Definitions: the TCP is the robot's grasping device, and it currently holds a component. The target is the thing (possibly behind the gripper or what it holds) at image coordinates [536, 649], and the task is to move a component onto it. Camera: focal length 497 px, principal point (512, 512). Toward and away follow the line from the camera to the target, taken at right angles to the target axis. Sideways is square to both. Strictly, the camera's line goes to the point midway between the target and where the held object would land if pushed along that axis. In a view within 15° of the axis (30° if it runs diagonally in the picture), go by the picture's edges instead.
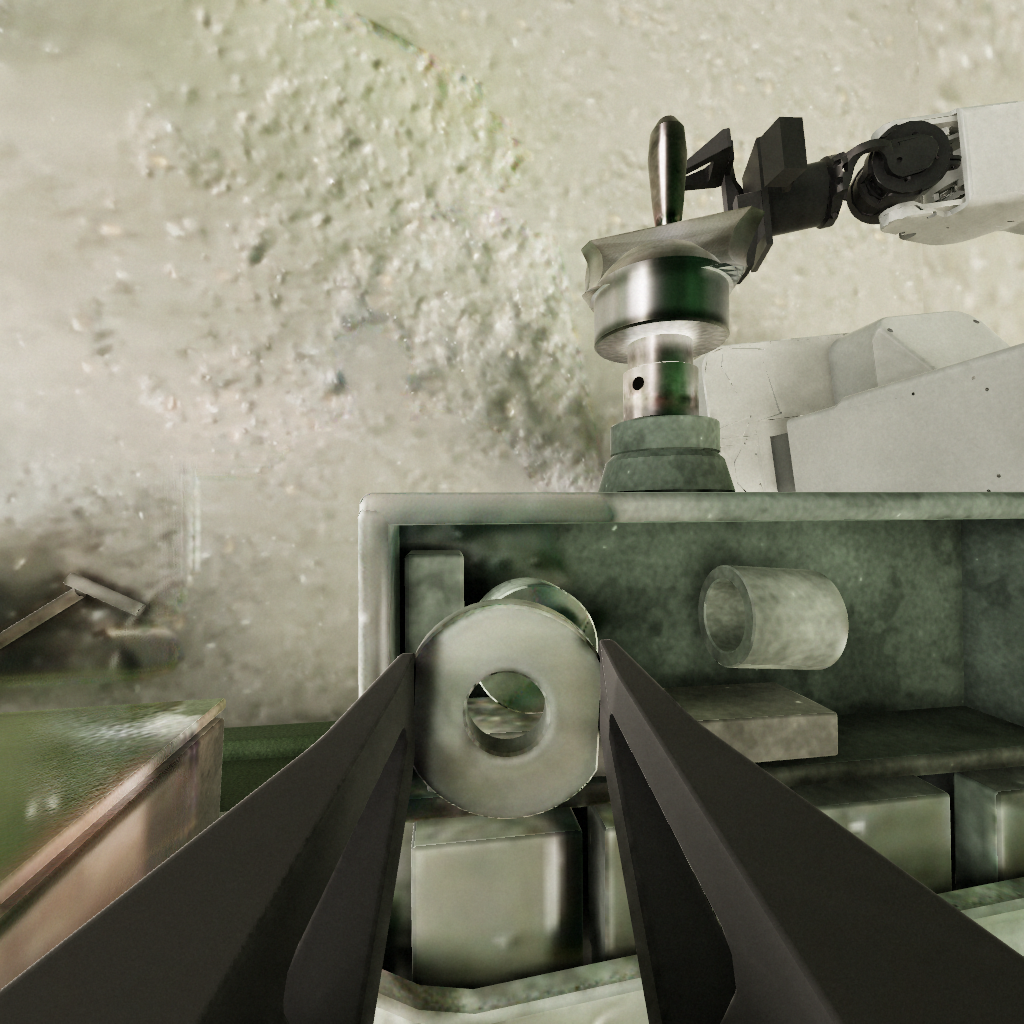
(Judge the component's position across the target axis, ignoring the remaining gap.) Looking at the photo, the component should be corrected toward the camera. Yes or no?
No
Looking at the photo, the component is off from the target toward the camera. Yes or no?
Yes
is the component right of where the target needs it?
no
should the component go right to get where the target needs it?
yes
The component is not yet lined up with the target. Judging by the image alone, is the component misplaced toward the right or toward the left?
Toward the left
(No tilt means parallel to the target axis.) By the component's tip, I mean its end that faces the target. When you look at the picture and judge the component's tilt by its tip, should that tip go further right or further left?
The tip should go further left.
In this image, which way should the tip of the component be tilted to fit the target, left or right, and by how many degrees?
Left, 8.4 degrees
